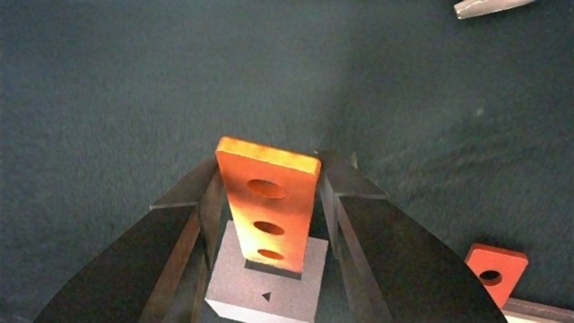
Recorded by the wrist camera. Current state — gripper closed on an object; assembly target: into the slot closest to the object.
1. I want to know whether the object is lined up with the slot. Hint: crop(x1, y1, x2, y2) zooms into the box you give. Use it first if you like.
crop(220, 170, 370, 320)
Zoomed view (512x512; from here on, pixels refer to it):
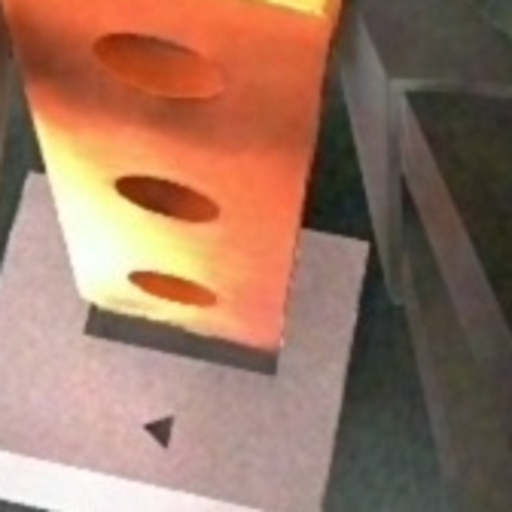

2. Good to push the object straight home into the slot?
Not yet. Twist the object 2° anticlockwise, as seen from its back end. Then slide it straight in.
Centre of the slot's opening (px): (182, 336)
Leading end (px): (182, 309)
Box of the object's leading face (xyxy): [82, 268, 283, 351]
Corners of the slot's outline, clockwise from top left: (92, 296), (283, 337), (275, 376), (82, 334)
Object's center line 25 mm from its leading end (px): (180, 257)
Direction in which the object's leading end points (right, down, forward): [-0.02, 0.48, 0.88]
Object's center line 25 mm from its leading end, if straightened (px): (177, 258)
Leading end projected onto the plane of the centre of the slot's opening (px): (185, 338)
